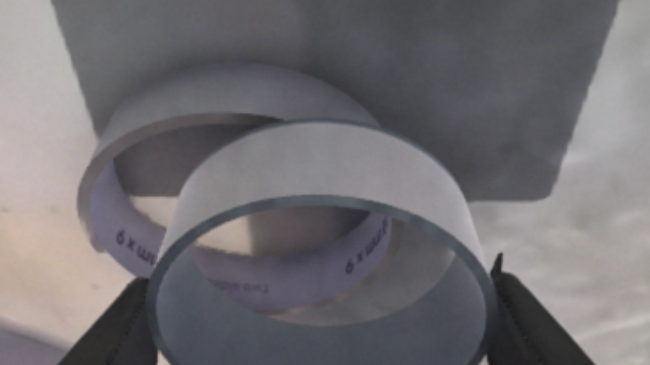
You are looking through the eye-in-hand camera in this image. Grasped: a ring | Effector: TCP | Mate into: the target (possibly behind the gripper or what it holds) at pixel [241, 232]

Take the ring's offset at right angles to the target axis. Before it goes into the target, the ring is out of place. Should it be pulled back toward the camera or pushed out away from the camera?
Pushed out
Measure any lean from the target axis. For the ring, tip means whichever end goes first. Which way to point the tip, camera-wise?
Toward the camera.
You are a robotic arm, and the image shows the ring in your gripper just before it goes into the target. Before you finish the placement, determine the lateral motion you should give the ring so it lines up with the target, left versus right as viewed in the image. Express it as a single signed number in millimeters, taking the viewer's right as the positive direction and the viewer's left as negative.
-17.2 mm
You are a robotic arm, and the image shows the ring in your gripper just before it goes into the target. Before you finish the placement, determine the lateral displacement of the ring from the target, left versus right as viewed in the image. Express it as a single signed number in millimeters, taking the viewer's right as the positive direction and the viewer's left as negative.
+17.2 mm
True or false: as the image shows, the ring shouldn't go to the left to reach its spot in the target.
False
